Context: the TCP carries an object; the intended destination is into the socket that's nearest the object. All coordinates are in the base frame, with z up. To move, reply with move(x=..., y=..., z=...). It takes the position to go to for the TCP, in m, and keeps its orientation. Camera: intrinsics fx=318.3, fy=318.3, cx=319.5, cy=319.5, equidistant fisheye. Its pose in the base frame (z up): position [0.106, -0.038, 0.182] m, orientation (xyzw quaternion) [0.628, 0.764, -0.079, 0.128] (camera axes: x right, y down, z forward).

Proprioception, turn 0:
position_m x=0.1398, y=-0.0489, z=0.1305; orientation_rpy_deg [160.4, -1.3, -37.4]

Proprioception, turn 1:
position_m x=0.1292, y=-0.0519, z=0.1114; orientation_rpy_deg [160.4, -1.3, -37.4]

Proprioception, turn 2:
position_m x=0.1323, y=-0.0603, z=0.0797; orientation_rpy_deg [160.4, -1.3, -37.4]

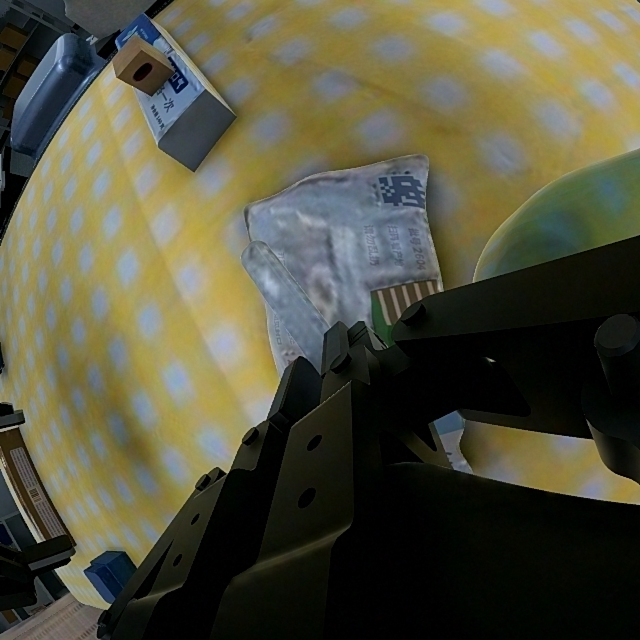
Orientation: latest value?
[160.4, -1.3, -37.4]

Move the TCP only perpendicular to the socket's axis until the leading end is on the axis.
move(x=0.1387, y=-0.0674, z=0.0847)
